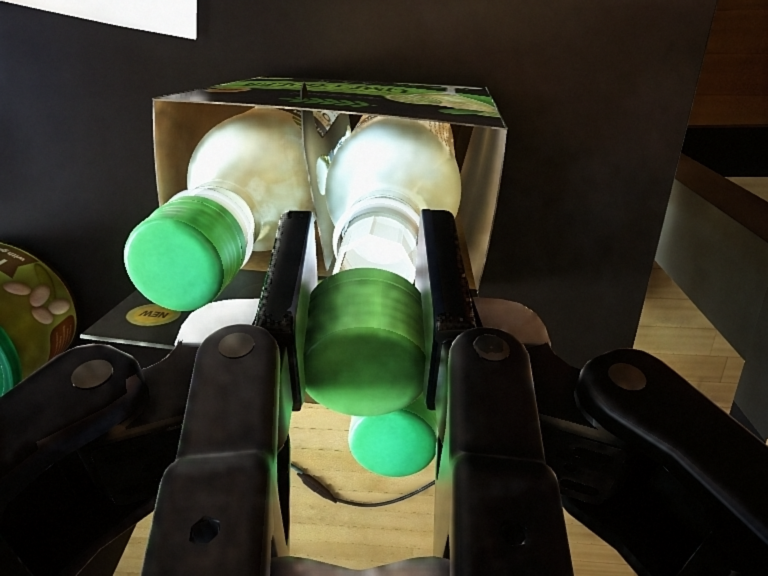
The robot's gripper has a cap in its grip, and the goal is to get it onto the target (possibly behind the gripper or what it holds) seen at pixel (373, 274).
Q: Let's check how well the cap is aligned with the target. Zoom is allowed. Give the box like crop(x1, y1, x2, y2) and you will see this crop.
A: crop(260, 200, 500, 440)
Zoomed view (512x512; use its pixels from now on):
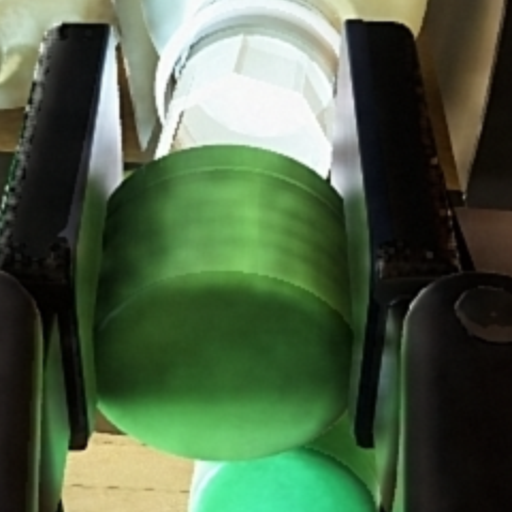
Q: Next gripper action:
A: Tilt the cap's back end 7.6 degrees left and 11.7 degrees toward the camera, pivoting on its leading end. Then push it straight on.
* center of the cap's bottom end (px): (226, 246)
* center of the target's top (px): (243, 159)
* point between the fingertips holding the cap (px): (228, 102)
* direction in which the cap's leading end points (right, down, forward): [-0.01, -0.63, 0.77]
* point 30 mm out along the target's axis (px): (211, 296)
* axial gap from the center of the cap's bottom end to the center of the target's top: 20 mm
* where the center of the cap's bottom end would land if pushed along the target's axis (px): (245, 162)
